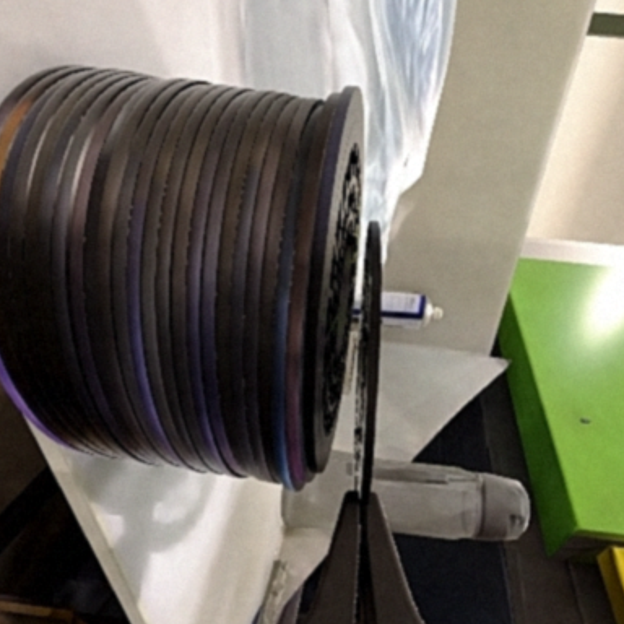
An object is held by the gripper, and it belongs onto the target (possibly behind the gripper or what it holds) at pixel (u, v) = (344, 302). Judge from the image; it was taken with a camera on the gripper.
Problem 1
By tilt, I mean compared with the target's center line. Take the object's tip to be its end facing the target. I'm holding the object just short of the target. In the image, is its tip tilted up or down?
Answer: Down

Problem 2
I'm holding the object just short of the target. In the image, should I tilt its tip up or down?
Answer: Up

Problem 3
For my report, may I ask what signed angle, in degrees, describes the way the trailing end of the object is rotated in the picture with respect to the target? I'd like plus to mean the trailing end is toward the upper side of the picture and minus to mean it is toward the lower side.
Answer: +4°

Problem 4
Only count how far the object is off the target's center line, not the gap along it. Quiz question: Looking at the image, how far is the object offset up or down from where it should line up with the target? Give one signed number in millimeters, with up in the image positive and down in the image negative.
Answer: -23.8 mm

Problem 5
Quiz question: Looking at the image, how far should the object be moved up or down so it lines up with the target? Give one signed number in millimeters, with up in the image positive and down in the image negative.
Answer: +23.8 mm

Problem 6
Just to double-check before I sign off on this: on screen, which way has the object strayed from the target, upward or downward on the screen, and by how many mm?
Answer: Downward, 23.8 mm

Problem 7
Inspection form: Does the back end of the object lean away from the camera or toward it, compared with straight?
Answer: The back end leans 3° away from the camera.

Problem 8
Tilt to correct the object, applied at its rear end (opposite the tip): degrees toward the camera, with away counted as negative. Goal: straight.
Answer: 3°

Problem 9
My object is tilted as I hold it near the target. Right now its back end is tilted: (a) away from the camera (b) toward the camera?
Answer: a

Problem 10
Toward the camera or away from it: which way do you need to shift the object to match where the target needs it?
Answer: Toward

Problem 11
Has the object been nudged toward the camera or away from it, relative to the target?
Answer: Away from it

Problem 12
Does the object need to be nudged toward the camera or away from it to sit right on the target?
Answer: Toward it
